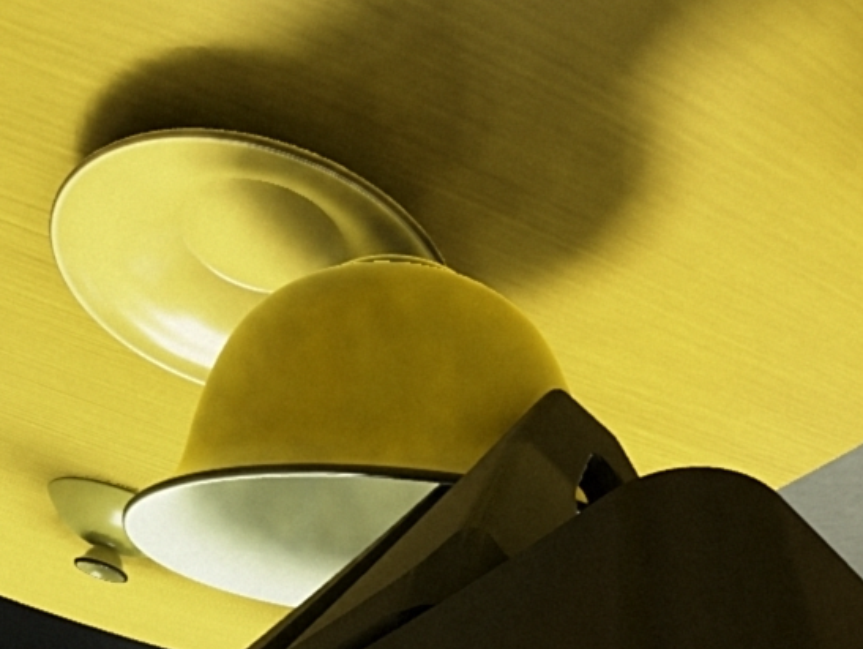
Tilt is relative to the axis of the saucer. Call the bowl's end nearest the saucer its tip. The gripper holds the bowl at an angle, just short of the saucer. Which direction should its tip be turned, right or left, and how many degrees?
Right, 6 degrees

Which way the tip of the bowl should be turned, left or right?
It should be turned to the right.

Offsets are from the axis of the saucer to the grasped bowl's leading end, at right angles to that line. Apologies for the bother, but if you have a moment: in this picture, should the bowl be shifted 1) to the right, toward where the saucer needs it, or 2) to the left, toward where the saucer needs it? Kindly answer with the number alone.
2

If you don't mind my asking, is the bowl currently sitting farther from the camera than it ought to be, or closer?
closer

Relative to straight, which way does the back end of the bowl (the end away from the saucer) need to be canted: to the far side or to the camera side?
Camera side
